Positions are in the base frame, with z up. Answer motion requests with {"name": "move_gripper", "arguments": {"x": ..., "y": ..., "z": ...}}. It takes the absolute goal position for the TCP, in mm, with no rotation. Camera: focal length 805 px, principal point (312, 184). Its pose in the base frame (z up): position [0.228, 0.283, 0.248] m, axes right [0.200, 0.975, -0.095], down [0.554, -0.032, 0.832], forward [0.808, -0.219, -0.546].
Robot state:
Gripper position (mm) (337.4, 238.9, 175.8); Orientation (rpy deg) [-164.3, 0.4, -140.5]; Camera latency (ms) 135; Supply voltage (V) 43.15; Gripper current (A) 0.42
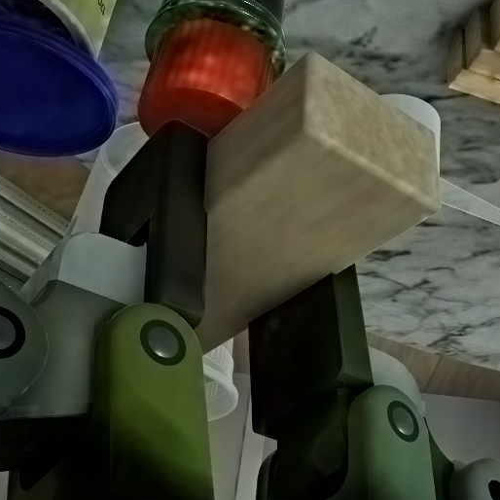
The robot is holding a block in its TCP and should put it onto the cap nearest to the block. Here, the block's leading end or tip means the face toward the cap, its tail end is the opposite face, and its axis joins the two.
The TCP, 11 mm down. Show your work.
Now at (337.4, 238.9, 175.8)
Move by (0.0, 0.0, -11.0)
x: 337.4 + 0.0 = 337.4
y: 238.9 + 0.0 = 238.9
z: 175.8 - 11.0 = 164.8
Answer: {"name": "move_gripper", "arguments": {"x": 337.4, "y": 238.9, "z": 164.8}}
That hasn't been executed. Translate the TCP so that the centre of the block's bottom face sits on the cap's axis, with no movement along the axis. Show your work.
Now at (337.4, 238.9, 175.8)
Move by (-2.3, -7.4, 0.0)
x: 337.4 - 2.3 = 335.1
y: 238.9 - 7.4 = 231.5
z: 175.8 + 0.0 = 175.8
Answer: {"name": "move_gripper", "arguments": {"x": 335.1, "y": 231.5, "z": 175.8}}
